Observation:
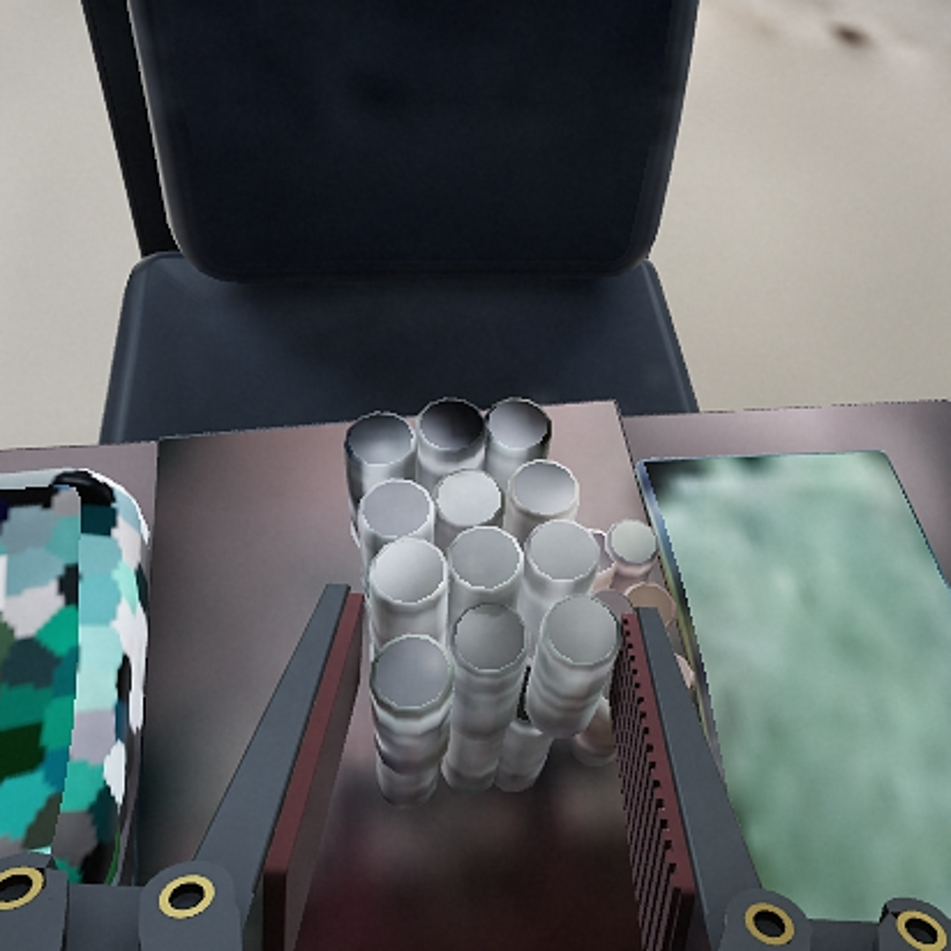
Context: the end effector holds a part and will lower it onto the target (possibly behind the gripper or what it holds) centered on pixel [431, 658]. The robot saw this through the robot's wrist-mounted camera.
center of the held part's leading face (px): (469, 615)
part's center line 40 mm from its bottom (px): (477, 530)
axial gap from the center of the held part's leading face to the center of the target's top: 48.2 mm
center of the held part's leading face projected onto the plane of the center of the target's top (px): (458, 693)

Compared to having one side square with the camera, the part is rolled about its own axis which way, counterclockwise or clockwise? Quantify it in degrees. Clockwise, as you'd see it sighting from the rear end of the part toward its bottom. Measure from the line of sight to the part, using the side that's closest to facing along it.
counterclockwise, 14 degrees

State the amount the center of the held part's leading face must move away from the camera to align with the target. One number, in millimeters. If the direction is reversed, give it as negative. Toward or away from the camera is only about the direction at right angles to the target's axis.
9.6

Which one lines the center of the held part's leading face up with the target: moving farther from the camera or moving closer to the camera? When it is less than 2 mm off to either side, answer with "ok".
farther

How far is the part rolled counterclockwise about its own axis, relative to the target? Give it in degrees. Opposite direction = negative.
1

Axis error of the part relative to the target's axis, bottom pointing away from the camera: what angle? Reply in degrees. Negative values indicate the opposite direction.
1
